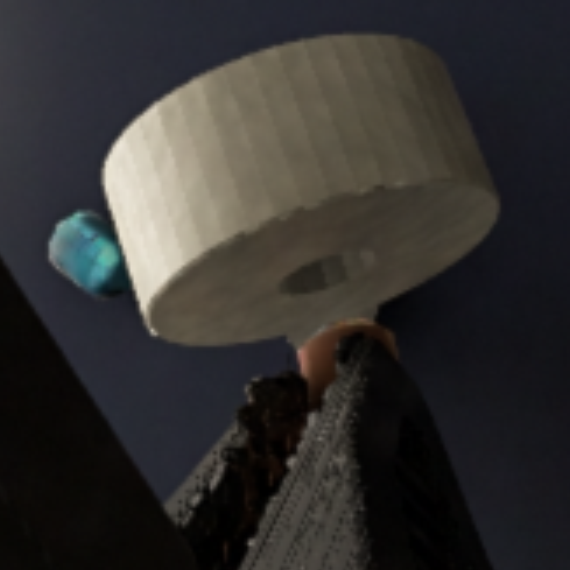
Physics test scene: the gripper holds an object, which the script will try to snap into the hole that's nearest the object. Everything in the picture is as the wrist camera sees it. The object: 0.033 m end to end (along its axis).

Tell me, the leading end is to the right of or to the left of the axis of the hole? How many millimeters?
left, 0.8 mm

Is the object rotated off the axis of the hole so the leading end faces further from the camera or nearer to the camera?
further

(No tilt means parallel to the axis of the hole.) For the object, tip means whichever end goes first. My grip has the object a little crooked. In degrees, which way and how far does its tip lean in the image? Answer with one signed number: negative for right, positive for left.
-6°
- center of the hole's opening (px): [326, 273]
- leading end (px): [343, 333]
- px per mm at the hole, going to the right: 5.9
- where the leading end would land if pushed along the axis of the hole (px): [324, 279]
